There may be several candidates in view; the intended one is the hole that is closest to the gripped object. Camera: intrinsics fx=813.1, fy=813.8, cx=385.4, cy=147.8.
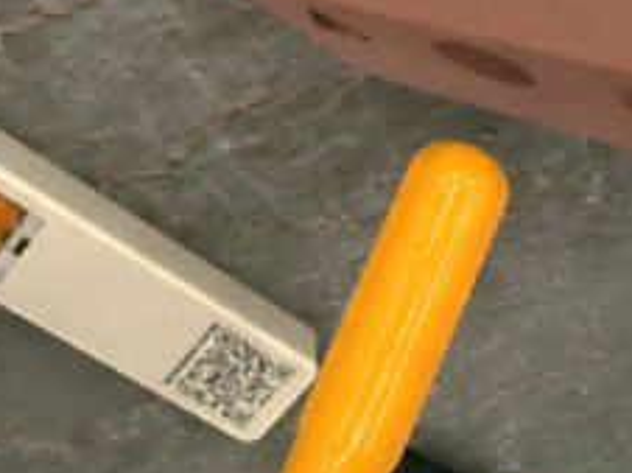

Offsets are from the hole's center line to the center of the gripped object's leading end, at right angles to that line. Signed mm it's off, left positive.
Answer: -3.5 mm

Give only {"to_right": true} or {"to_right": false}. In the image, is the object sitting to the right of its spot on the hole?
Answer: {"to_right": true}

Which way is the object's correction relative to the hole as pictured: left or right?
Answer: Left

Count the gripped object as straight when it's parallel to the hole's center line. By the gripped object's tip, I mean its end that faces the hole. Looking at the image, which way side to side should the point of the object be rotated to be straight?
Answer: Left

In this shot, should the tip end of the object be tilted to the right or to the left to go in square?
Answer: It should be tilted to the left.

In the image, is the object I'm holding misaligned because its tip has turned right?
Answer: Yes
